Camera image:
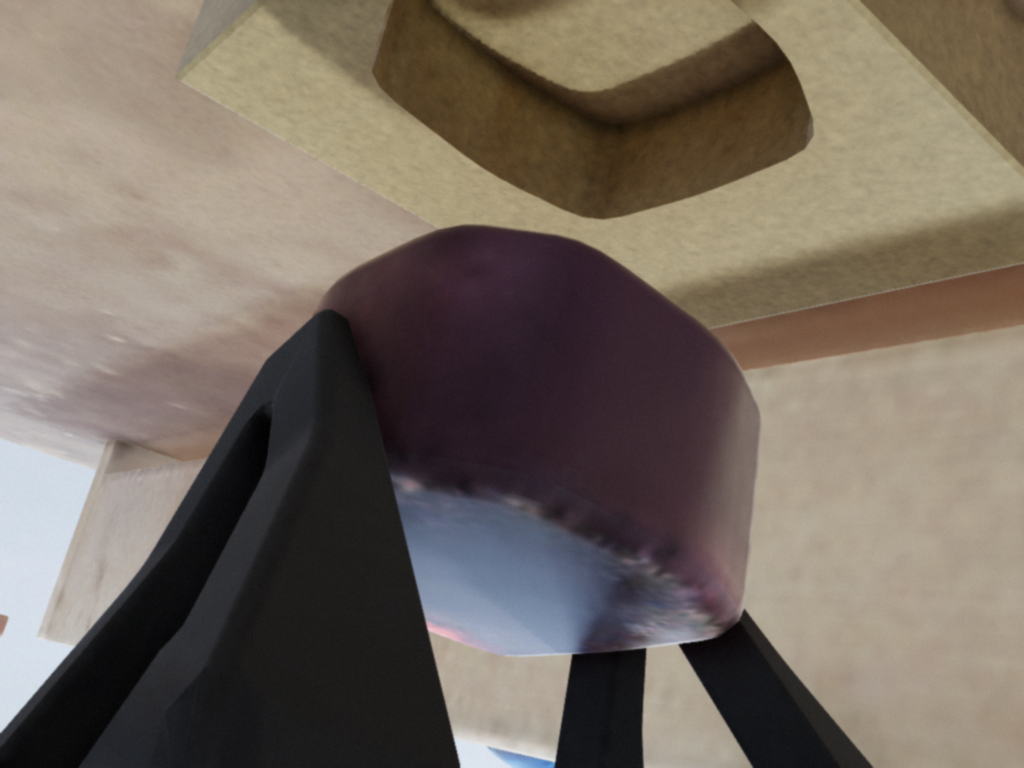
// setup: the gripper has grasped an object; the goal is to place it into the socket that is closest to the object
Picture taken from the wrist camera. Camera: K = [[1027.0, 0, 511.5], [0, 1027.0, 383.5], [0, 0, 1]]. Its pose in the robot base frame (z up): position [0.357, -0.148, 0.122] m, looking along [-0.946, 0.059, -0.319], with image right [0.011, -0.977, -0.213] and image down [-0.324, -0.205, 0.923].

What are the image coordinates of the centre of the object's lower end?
(528, 367)
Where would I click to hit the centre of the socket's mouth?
(582, 101)
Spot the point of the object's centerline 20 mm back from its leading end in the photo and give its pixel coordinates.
(501, 485)
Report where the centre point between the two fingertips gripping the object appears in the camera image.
(487, 438)
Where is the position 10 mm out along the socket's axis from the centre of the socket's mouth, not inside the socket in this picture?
(570, 155)
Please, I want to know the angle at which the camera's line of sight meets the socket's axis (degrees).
56
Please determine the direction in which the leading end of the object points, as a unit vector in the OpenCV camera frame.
[0.20, -0.85, 0.48]
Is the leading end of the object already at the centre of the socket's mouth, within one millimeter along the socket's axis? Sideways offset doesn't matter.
no
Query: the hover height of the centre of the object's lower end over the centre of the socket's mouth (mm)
42.9
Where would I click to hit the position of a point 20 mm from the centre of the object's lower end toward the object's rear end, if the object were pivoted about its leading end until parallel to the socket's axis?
(499, 492)
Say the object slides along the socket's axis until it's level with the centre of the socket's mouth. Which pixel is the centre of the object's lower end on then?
(581, 132)
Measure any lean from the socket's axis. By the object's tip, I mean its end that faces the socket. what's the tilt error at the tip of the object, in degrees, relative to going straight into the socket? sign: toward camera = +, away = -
-10°
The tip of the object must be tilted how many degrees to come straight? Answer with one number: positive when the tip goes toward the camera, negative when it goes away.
+10°
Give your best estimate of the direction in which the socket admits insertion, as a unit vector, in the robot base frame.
[0.00, 0.00, -1.00]
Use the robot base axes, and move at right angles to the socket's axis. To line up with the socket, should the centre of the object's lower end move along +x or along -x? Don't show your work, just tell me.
+x
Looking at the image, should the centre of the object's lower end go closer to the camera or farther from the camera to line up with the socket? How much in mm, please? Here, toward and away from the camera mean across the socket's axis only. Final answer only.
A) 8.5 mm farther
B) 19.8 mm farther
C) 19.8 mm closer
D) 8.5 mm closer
D
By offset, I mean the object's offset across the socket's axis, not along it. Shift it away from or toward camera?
Toward
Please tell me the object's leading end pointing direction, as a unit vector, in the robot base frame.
[-0.17, 0.01, -0.98]
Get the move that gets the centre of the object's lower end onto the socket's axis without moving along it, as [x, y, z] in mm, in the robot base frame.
[8.5, 0.4, 0.0]
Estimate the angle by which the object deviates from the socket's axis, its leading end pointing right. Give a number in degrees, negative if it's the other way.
0
